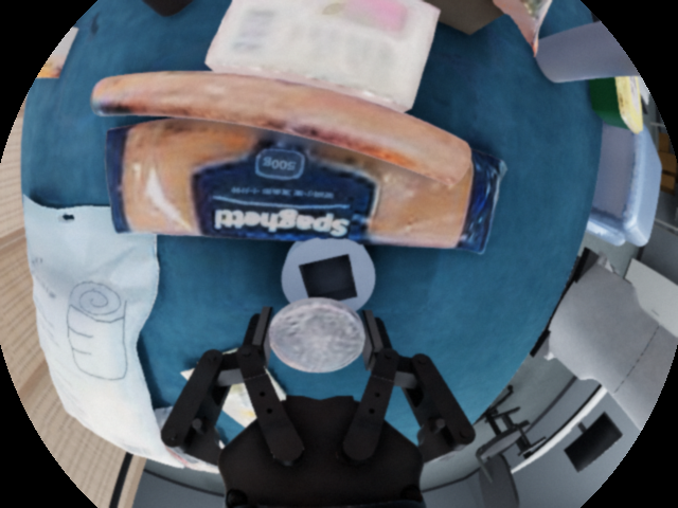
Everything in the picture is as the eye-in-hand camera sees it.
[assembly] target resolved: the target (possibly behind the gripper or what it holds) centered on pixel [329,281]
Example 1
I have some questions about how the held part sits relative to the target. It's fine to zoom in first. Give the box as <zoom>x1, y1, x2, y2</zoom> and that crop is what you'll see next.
<zoom>210, 160, 470, 420</zoom>
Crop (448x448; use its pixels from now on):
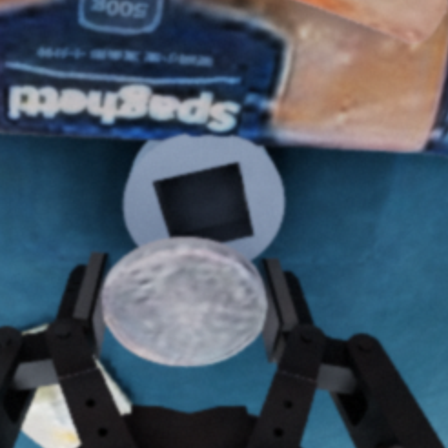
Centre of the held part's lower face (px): [183, 303]
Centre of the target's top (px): [205, 209]
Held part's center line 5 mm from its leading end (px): [184, 312]
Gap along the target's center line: 13 mm
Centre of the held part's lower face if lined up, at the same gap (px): [207, 228]
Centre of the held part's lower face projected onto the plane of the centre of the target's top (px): [183, 282]
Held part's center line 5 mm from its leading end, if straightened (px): [184, 312]

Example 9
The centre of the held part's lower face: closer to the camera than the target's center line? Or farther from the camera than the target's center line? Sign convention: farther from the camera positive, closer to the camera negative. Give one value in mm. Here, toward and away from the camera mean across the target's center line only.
+33

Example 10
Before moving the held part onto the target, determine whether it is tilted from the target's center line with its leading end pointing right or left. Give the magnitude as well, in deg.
Right, 1°

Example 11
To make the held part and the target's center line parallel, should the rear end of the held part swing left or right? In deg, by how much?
Right, 1°
